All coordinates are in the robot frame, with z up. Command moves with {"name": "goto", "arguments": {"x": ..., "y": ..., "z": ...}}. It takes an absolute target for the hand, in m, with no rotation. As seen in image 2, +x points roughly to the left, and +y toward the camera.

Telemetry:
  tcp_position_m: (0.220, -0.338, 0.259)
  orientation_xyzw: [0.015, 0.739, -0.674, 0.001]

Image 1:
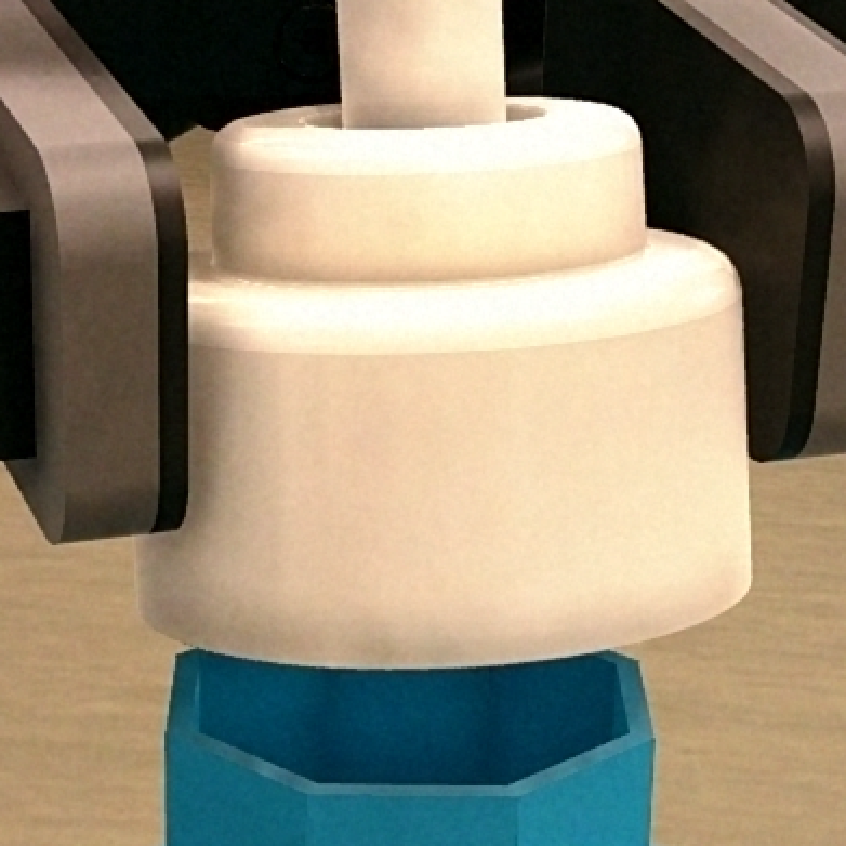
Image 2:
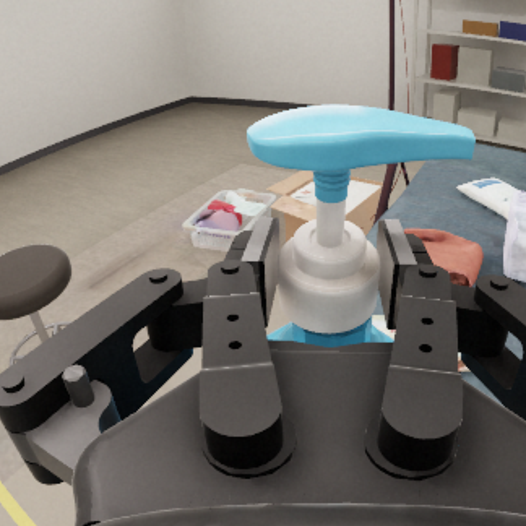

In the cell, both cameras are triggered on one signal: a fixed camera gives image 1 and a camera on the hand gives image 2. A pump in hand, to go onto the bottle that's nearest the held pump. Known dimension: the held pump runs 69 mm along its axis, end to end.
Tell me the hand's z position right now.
0.259 m
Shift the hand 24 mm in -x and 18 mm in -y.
{"name": "goto", "arguments": {"x": 0.196, "y": -0.356, "z": 0.259}}
